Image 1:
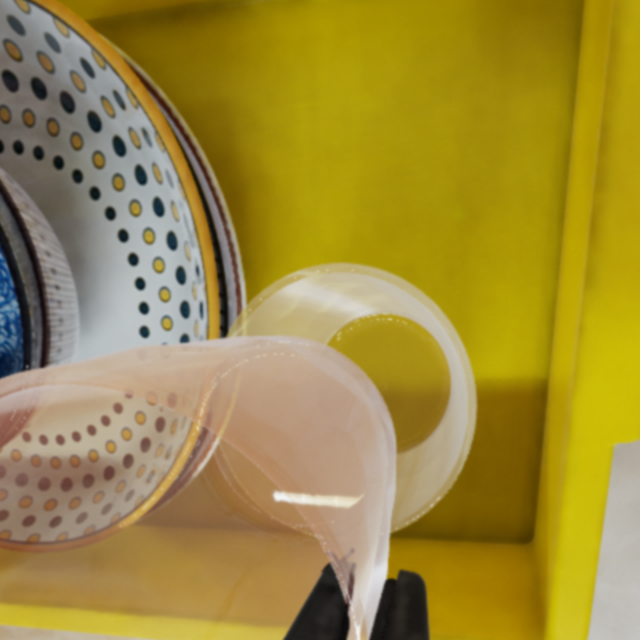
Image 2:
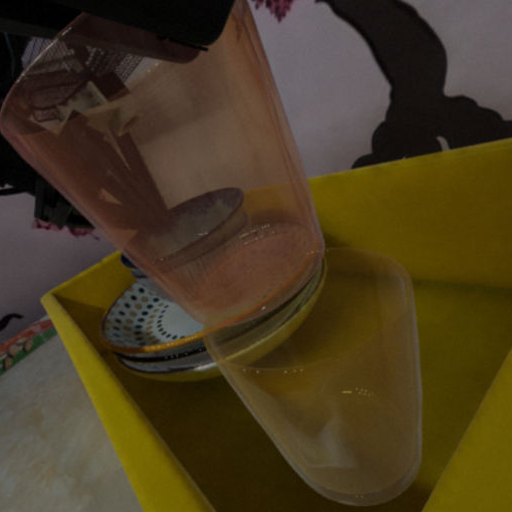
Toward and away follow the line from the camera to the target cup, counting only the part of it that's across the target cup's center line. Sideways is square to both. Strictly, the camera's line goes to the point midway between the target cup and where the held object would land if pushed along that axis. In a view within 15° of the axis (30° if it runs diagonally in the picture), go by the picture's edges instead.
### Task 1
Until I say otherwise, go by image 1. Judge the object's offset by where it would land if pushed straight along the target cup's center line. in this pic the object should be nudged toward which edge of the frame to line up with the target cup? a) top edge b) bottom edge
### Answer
a

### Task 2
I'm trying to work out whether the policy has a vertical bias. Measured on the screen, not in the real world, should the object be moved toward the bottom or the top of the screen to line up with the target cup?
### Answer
Top

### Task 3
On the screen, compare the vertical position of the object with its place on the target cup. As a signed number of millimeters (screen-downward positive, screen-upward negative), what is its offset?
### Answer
+1 mm

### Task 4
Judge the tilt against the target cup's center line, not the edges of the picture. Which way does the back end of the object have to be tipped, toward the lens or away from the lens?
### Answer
Toward the lens

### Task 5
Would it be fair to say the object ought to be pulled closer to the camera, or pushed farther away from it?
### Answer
pulled

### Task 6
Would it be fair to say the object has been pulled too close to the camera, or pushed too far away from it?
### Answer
pushed

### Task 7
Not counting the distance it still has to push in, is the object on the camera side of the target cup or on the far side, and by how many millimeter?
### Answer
On the far side, 12 mm.

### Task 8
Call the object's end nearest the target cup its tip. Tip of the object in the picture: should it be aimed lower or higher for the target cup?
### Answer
lower

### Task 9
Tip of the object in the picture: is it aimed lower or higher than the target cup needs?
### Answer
higher

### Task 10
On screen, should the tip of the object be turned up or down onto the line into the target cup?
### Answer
down
